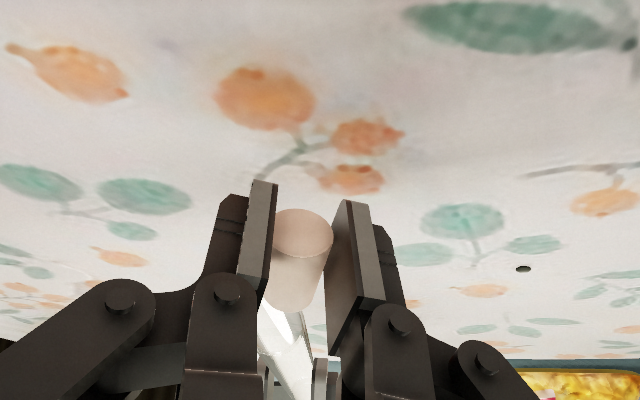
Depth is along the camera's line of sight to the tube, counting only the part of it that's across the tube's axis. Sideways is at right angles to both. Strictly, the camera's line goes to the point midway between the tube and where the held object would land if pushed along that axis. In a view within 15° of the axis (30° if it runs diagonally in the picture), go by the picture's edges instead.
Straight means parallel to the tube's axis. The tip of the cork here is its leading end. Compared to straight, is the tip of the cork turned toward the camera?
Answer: Yes

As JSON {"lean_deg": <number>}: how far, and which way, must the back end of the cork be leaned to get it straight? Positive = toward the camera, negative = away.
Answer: {"lean_deg": 17}

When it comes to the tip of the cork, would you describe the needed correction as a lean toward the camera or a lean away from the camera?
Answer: Away

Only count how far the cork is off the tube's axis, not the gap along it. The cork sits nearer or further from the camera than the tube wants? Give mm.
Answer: Further, 5 mm.

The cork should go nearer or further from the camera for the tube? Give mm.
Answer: Nearer, 5 mm.

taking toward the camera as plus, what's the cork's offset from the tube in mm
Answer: -5 mm

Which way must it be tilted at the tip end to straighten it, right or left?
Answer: right

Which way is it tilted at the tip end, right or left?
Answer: left

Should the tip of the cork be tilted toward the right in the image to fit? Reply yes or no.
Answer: yes

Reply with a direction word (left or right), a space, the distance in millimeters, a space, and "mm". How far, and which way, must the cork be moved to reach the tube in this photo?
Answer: left 7 mm

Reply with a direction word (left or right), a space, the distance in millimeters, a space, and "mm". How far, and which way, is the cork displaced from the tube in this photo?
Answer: right 7 mm
